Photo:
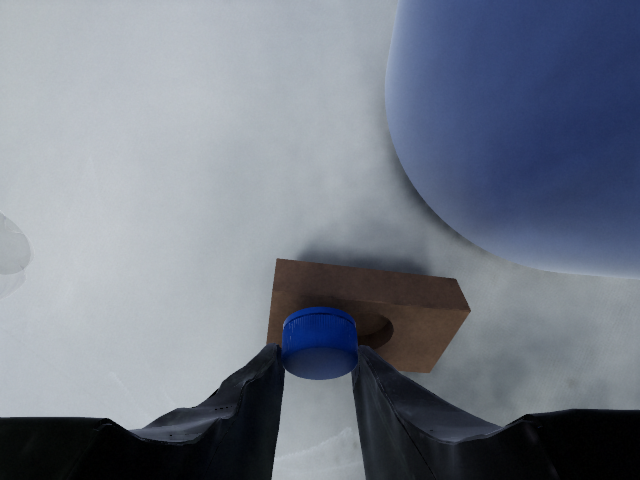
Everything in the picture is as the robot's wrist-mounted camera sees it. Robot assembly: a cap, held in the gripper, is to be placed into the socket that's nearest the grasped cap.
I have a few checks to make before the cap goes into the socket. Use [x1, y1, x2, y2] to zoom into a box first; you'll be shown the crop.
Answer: [160, 200, 410, 450]
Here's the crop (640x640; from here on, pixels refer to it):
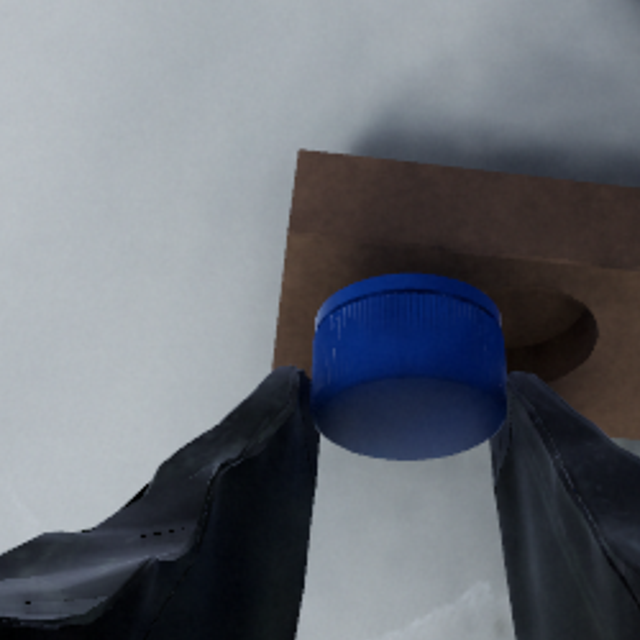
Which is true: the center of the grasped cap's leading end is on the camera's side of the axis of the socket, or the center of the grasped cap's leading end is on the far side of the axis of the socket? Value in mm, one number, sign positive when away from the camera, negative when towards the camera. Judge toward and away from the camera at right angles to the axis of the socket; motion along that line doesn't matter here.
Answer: -22
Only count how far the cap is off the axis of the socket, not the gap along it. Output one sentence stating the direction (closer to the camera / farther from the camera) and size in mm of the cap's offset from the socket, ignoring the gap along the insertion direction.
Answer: The cap is 22 mm closer to the camera.
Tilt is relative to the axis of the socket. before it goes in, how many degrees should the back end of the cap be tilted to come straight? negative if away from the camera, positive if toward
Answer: +7°
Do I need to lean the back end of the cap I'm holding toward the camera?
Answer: Yes.
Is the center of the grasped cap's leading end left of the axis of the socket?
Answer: yes
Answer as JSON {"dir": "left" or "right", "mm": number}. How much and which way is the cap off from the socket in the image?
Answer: {"dir": "left", "mm": 18}
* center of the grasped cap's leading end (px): x=408, y=326
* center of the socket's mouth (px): x=515, y=340
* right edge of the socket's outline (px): x=598, y=334
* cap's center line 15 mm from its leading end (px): x=409, y=418
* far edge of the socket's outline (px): x=516, y=388
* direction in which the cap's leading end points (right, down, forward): [-0.01, -0.70, 0.71]
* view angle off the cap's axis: 59°
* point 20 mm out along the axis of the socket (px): x=529, y=441
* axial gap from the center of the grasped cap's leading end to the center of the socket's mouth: 12 mm
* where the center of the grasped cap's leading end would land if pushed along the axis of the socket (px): x=407, y=266
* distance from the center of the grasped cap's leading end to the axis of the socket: 28 mm
